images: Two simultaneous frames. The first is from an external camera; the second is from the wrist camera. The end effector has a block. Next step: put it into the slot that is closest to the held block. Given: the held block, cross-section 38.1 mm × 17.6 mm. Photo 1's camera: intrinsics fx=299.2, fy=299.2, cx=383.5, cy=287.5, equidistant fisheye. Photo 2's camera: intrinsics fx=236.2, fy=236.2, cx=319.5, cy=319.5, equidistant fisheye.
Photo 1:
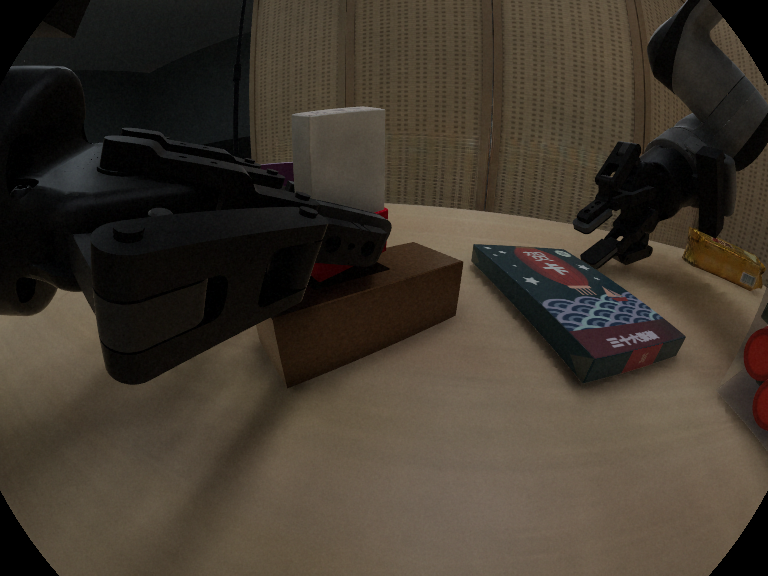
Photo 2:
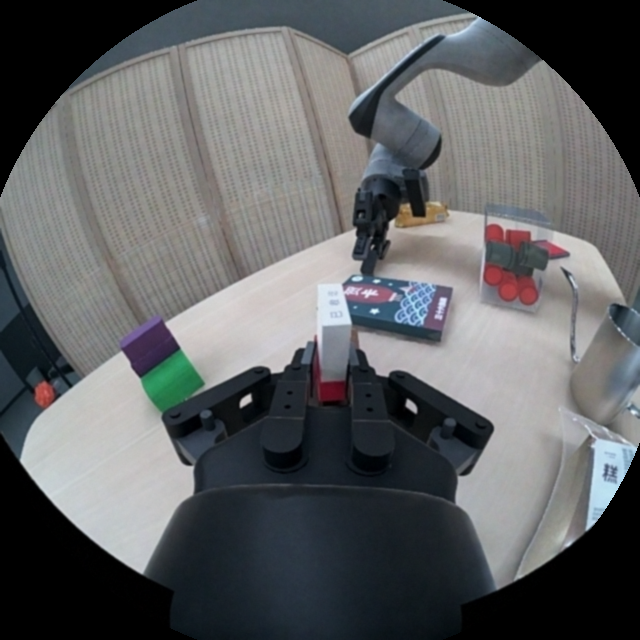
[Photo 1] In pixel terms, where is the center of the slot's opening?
(344, 271)
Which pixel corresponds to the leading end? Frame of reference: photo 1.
(343, 257)
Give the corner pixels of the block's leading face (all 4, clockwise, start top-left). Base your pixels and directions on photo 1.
(298, 264), (363, 236), (387, 250), (319, 283)
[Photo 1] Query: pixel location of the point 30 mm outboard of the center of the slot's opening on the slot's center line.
(342, 208)
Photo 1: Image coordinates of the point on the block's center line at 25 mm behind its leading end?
(341, 207)
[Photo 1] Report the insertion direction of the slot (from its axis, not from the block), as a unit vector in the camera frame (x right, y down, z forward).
[-0.02, 0.90, 0.44]
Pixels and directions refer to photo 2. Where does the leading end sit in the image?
(329, 376)
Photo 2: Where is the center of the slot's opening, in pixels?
(333, 383)
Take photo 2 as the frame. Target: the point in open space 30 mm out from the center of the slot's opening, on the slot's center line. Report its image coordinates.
(325, 353)
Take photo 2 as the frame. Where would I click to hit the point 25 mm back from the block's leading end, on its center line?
(331, 353)
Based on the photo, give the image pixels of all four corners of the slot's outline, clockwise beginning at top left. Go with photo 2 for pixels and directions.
(321, 364), (345, 362), (347, 404), (318, 407)
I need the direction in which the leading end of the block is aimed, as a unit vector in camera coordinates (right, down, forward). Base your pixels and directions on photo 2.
[0.01, 0.74, 0.67]
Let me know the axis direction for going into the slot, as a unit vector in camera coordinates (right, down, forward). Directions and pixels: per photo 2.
[0.20, 0.81, 0.55]
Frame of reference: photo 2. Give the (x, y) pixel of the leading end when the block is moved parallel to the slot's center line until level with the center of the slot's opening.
(331, 382)
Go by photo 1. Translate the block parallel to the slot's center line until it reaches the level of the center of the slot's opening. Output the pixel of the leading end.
(344, 270)
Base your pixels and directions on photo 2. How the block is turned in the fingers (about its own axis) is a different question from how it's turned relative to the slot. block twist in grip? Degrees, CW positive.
-7°
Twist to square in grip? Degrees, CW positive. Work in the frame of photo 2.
+7°
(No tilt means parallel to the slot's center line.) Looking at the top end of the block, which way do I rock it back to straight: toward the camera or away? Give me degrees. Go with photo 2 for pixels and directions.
Away from the camera, 10°
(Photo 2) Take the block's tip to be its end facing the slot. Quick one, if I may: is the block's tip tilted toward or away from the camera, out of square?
Away
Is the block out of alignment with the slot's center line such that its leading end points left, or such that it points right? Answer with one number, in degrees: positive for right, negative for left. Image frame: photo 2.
-10
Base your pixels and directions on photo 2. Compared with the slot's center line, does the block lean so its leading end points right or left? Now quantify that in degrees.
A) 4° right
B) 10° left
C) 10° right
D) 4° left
B
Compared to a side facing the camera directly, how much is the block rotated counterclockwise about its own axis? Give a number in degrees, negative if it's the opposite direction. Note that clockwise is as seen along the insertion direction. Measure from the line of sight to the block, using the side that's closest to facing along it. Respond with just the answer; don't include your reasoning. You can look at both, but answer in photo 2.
8
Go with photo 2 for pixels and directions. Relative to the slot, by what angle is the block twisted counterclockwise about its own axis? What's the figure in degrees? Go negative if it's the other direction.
6
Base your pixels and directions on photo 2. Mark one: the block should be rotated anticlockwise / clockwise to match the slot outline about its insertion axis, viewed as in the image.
clockwise
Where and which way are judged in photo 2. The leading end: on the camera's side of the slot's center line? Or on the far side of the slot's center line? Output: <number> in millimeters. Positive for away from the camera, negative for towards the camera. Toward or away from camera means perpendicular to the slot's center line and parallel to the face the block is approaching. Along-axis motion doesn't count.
0.6
